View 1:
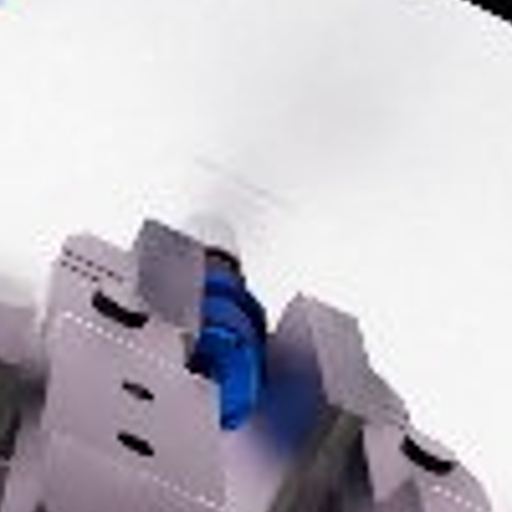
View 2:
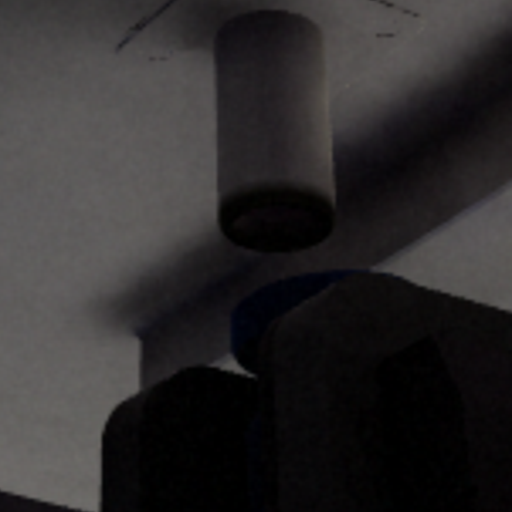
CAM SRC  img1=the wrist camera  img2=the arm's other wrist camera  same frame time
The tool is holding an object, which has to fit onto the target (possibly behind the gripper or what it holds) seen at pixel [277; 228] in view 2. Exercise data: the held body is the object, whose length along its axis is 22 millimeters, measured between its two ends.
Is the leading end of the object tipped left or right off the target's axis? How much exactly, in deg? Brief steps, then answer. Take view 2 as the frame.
Leading end at [329, 306]
10 mm back along its center line: [343, 438]
If it were straight, that would be at [335, 436]
The difference has a component of 7.2 px right
At about 14.96 px/mm, that's 7.2 / 14.96 = 0.5 mm
Its rear end leans asin(0.5 / 10) = 3° that way, so its leading end points left
=> Left, 3°

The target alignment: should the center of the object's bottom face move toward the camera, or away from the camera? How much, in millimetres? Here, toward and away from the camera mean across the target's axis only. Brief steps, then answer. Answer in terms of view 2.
View 2: leading end at [329, 306], target at [277, 228]
View 1: leading end at [207, 328], target at [209, 283]
Let g be the gap along the axis, d the offset away from view 2's camera, and s the offset to the right in view 2
s ≈ 3.5 mm
In view 2 it looks 5.7 mm out along the axis: 0.88 g + 0.48 d - 0.01 s = 5.7
In view 1 it looks -0.5 mm across the axis (right is positive): -0.99 d + 0.13 s = -0.5
Solving: g = 6.0 mm, d = 1.0 mm
=> Toward, 1.0 mm

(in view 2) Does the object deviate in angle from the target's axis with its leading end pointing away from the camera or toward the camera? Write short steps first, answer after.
If it were straight, the object would be seen about 64° from end-on
It's seen about 67° from end-on
Its rear end leans 67 - 64 = 3° away from the camera, so its leading end points toward the camera
=> Toward
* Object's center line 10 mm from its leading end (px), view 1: [205, 361]
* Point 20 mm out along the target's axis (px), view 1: [212, 335]
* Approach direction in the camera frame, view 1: [-0.06, -0.13, 0.99]
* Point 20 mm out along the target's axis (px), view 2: [285, 487]
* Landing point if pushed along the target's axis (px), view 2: [326, 232]
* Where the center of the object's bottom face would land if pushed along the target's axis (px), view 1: [207, 312]
